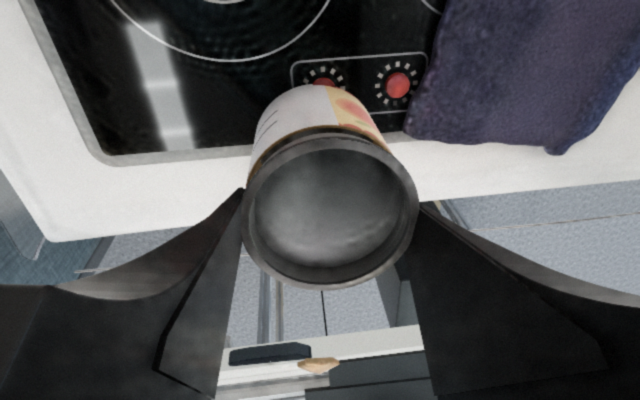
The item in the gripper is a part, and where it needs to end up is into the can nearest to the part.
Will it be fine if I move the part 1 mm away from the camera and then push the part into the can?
No. Tilt the part's rear end 5 degrees away from the camera, pivoting on its leading end. Then make that move, and guide it straight in.
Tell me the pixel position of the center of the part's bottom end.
[327, 206]
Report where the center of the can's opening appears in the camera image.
[325, 198]
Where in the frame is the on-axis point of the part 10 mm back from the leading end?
[330, 220]
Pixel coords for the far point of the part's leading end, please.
[338, 264]
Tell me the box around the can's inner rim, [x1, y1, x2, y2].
[248, 127, 399, 253]
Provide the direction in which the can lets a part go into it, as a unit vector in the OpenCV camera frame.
[-0.10, -0.57, 0.82]
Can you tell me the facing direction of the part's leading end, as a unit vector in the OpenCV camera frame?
[-0.09, -0.50, 0.86]
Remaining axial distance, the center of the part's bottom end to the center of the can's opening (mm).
7 mm
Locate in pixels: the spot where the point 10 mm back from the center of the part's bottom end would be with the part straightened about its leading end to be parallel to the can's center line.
[330, 222]
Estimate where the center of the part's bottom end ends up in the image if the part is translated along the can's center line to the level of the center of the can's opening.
[325, 196]
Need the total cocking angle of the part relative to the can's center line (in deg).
5
